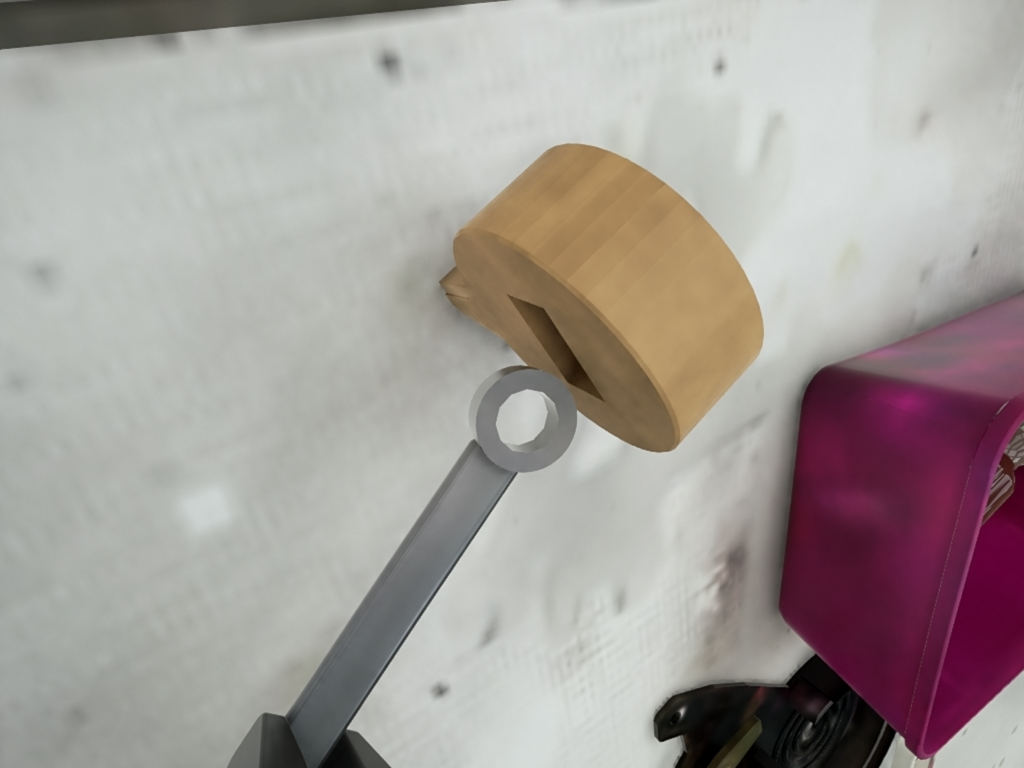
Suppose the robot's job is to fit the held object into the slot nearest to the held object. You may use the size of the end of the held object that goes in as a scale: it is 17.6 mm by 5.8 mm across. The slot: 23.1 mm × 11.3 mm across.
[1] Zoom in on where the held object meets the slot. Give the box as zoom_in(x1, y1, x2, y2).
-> zoom_in(170, 110, 730, 670)
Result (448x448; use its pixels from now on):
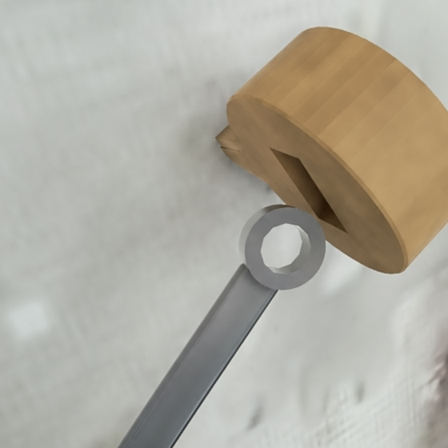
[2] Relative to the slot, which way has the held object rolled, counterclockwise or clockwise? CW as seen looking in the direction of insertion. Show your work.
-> Across its leading end, its midline runs from [287, 199] to [322, 224]
Matched to the slot, that would run from [290, 201] to [318, 222]
So it's rolled about 19° counterclockwise
So: Counterclockwise
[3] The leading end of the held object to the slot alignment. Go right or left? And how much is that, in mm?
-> Left, 2.5 mm
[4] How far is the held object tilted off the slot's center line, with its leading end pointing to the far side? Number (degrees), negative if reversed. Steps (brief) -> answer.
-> If it were straight, the held object would be seen about 76° from end-on
It's seen about 85° from end-on
Its tail end leans 85 - 76 = 9° to the far side, so its leading end points to the near side
So: -9
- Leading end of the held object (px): [305, 212]
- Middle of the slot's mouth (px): [309, 191]
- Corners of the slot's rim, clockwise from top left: [269, 147], [299, 158], [348, 233], [318, 218]
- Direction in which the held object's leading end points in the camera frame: [0.55, -0.84, 0.03]
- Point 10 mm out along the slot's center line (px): [277, 223]
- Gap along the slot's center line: 4.1 mm
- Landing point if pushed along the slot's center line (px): [317, 199]
